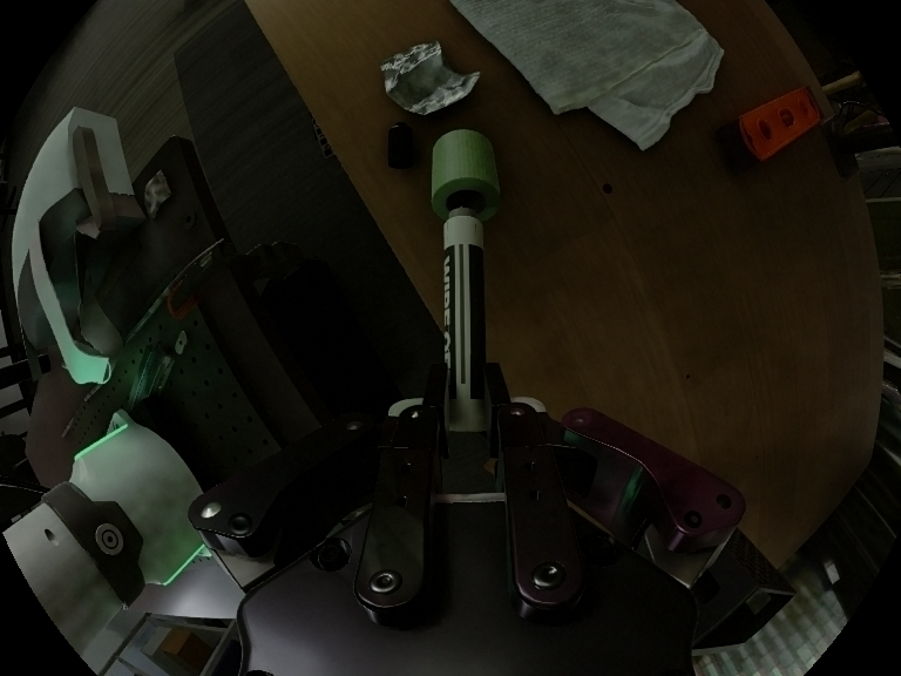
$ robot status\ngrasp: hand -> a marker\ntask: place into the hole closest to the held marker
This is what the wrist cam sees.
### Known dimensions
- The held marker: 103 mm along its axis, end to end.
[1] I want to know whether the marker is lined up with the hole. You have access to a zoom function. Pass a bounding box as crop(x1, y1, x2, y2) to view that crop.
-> crop(320, 120, 550, 350)
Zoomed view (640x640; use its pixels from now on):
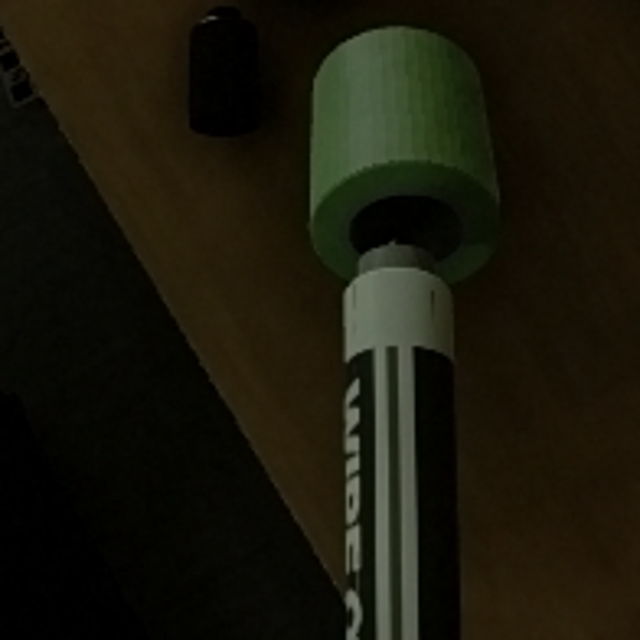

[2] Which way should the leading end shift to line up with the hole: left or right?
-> right

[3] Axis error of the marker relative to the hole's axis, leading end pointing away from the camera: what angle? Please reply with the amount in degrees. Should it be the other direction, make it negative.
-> -13

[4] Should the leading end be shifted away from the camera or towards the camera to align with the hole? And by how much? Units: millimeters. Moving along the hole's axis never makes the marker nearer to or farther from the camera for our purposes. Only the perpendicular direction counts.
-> 4 mm away

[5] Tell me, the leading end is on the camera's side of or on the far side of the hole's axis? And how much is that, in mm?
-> 4 mm to the camera's side

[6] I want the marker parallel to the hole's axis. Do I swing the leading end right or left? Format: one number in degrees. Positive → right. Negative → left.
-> -2

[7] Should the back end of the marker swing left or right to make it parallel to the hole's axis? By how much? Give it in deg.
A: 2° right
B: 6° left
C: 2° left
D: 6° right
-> A

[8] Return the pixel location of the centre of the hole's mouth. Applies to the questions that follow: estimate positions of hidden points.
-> (406, 232)

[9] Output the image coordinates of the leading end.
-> (396, 242)

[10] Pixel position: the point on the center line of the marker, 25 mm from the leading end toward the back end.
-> (399, 374)

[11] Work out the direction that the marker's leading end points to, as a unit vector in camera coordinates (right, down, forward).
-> [0.00, -0.99, 0.15]

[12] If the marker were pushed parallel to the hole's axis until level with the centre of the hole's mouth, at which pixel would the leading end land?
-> (395, 219)
